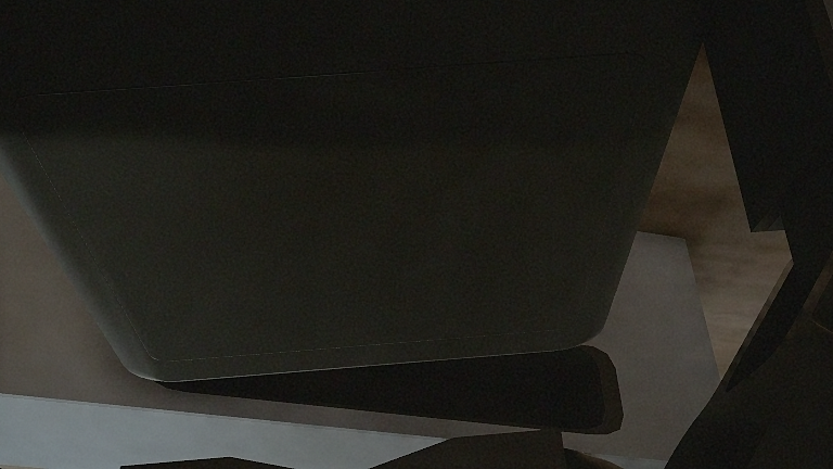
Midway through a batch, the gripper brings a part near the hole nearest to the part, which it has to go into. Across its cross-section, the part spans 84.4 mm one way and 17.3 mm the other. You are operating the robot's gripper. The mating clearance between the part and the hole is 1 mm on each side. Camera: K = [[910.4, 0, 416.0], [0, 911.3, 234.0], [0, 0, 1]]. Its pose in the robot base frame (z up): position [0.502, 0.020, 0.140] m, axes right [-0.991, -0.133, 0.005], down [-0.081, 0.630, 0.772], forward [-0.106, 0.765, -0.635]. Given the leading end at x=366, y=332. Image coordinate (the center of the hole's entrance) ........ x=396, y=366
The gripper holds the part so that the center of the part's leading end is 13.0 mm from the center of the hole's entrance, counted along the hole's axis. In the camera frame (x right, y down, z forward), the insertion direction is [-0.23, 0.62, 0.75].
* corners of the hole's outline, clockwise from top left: x=180, y=298, x=595, y=350, x=608, y=432, x=164, y=385
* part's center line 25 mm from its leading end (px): x=358, y=260
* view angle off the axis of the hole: 33.2°
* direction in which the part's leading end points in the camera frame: [0.01, 0.55, 0.83]
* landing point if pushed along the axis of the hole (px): x=353, y=369
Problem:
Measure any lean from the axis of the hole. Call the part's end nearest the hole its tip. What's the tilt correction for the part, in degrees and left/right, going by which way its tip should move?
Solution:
11.4° left
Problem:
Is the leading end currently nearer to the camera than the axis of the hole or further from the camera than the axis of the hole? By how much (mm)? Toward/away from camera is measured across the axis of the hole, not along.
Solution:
nearer, 4.1 mm
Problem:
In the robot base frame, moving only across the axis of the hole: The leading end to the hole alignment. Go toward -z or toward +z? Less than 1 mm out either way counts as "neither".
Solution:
-z
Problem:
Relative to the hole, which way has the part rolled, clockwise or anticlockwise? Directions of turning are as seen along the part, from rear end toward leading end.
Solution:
anticlockwise
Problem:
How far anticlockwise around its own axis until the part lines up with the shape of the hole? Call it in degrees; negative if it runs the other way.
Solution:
-5.0
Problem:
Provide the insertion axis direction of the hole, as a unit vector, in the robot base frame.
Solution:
[0.10, 1.00, 0.00]
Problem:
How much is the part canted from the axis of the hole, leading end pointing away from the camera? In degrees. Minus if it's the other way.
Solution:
9.6
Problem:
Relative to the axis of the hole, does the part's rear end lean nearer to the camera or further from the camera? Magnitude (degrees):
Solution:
nearer, 9.6°
